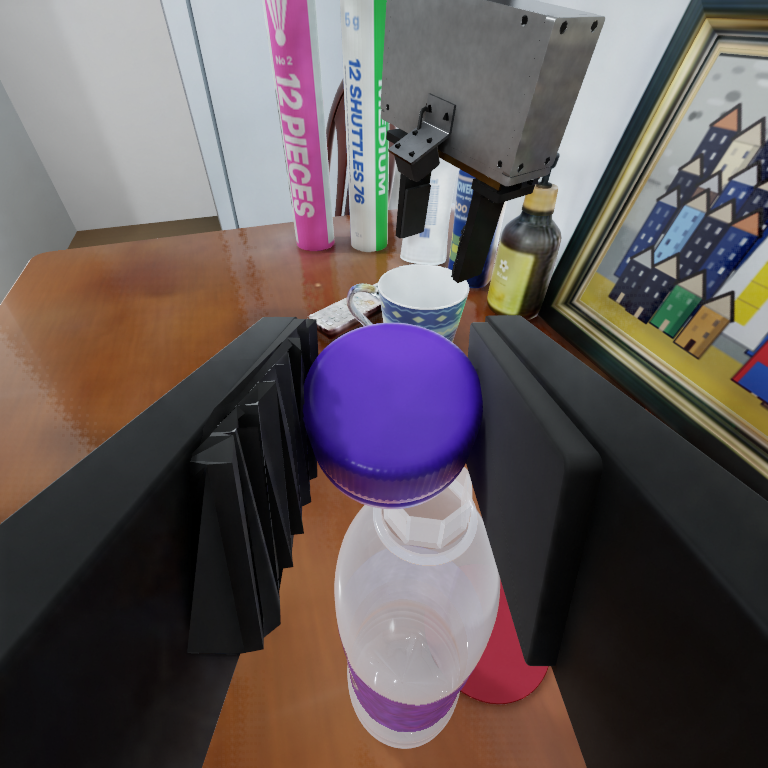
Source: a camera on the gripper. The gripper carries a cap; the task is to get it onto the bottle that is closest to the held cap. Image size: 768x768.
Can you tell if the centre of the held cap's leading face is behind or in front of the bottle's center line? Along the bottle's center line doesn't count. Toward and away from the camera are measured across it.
in front
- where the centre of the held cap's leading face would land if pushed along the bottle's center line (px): (389, 521)

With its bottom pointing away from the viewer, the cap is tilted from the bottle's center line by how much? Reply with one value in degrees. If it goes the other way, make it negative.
14

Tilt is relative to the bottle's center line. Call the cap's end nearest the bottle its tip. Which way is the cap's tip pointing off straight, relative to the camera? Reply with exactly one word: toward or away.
away
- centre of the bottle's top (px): (428, 483)
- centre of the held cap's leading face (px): (391, 433)
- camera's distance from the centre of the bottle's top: 11.5 cm
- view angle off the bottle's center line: 34°
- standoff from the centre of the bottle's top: 33.4 mm

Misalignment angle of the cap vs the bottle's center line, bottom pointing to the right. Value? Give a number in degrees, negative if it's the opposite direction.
-1

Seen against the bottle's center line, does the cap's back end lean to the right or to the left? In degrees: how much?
1° right

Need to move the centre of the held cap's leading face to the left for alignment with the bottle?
no

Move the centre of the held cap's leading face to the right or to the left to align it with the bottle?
right
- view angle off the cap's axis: 26°
